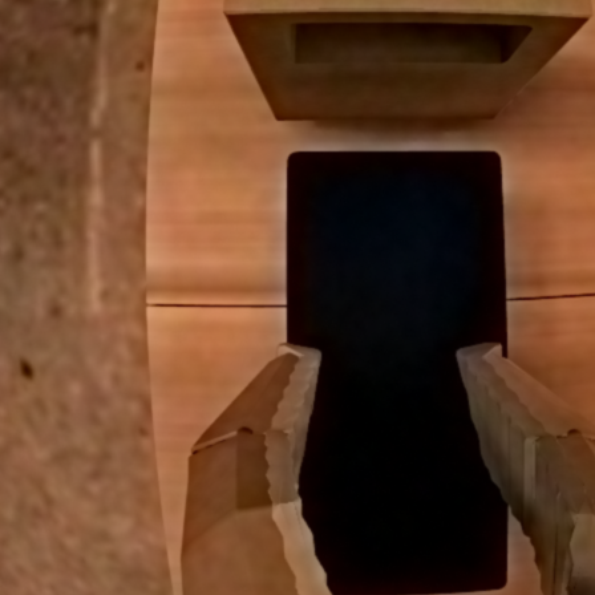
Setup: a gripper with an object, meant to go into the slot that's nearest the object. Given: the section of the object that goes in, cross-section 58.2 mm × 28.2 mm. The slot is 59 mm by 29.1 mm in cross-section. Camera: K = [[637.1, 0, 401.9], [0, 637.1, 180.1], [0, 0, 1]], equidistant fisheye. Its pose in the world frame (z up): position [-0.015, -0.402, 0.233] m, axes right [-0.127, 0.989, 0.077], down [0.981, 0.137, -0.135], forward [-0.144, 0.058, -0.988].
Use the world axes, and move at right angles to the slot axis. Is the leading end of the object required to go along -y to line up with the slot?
no

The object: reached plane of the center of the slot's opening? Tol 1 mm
no

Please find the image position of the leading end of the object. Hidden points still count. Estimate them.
(392, 158)

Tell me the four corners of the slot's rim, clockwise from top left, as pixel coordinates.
(280, 23), (534, 25), (506, 63), (291, 63)

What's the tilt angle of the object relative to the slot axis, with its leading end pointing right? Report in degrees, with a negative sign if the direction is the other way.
0

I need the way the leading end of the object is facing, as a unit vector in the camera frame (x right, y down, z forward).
[-0.02, -0.99, 0.14]

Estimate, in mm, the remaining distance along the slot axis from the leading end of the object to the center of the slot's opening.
23.8 mm

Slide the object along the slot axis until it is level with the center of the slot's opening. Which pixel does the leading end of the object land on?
(390, 78)

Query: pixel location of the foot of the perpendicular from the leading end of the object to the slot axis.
(407, 137)

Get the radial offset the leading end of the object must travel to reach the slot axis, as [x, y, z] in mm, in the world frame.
[-0.3, 1.7, 29.1]

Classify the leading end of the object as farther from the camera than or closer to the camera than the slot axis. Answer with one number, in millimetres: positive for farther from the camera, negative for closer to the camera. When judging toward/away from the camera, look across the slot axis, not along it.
28.9

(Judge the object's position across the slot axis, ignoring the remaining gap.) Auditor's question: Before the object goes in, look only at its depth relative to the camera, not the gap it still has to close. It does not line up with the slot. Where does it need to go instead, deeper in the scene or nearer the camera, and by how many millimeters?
Nearer the camera, 28.9 mm

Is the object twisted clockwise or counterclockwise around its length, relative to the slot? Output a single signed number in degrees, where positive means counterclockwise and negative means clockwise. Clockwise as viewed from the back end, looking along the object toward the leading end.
1

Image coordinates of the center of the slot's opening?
(404, 44)

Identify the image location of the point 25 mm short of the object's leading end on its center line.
(394, 246)

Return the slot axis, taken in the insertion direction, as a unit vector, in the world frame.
[-0.99, -0.15, 0.00]
